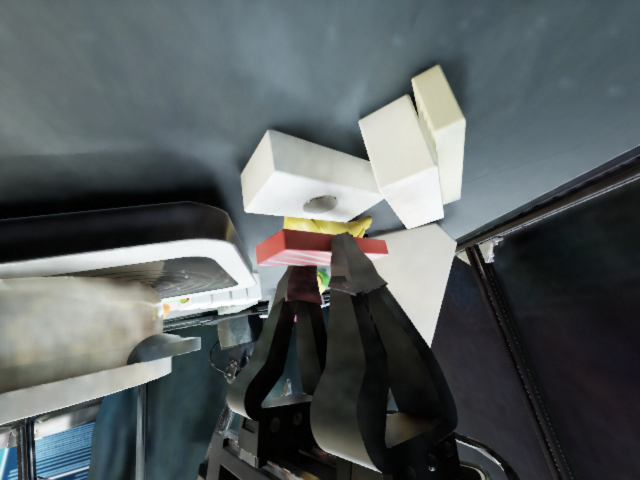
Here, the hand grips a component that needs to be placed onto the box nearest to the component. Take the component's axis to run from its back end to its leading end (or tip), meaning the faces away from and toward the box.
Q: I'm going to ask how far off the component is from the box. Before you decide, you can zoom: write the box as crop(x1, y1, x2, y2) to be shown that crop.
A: crop(220, 120, 420, 320)
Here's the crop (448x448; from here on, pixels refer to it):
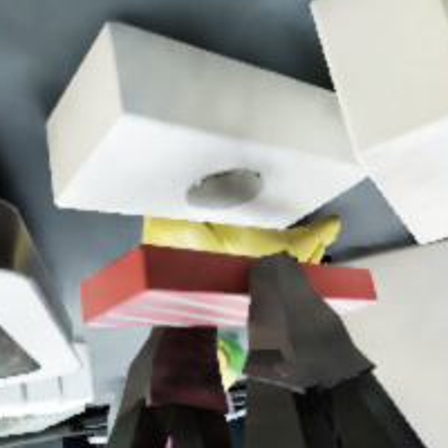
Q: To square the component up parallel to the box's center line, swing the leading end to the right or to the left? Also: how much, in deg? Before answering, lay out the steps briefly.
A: Leading end at (243, 275)
10 mm back along its center line: (250, 315)
If it were straight, that would be at (251, 315)
The difference has a component of 0.8 px to the left
At about 4.25 px/mm, that's 0.8 / 4.25 = 0.2 mm
Its back end leans asin(0.2 / 10) = 1° that way, so its leading end points to the right
Answer: 1° left
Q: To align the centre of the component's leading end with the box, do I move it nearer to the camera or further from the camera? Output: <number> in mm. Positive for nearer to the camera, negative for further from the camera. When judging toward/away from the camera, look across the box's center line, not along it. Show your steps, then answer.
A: Leading end at (243, 275), box at (226, 192)
Gap along the axis ≈ 17.7 mm
Pushed straight on, it lands at (228, 209)
Its miss has a component of 16.7 px further from the camera
Scale that way ≈ 1.72 px/mm
Offset = 16.7 / 1.72 = 9.7 mm
Answer: +9.7
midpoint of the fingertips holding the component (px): (230, 274)
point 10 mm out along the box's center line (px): (235, 231)
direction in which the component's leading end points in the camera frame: [-0.17, -0.94, 0.28]
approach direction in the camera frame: [-0.19, -0.93, 0.30]
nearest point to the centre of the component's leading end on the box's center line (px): (241, 263)
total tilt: 2°
